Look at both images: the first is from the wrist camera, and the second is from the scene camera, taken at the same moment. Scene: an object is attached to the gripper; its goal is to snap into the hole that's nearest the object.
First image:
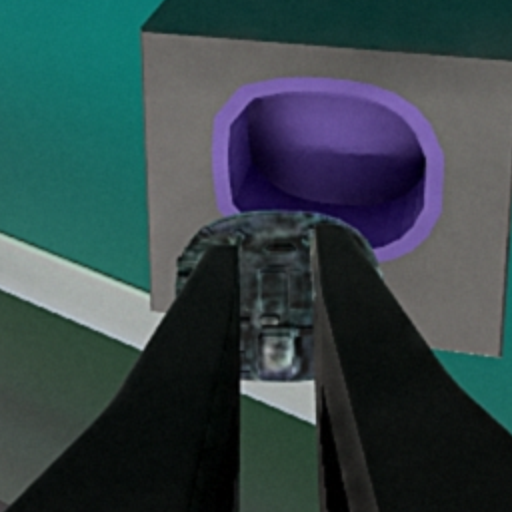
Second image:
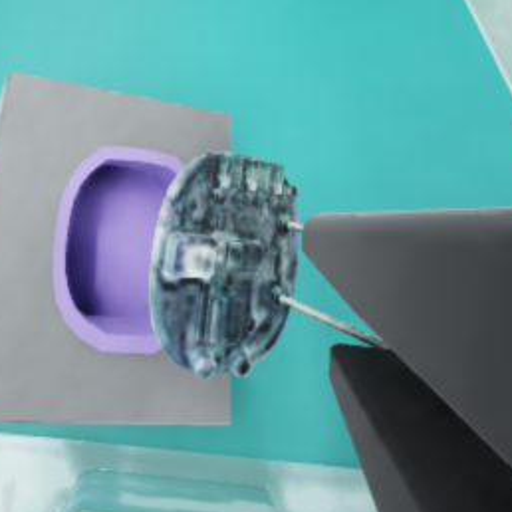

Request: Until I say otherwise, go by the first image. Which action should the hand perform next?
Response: Swing the object's rear end 9° to the left and 12° further from the camera, pivoting on its leading end. Then slide it straight in.
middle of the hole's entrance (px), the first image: (323, 172)
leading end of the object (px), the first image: (277, 295)
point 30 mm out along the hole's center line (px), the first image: (283, 301)
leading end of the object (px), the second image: (227, 255)
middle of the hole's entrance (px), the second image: (134, 241)
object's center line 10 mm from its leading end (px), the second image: (296, 291)
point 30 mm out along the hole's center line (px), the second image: (229, 263)
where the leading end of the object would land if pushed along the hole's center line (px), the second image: (135, 236)
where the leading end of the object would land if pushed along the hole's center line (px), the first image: (317, 171)
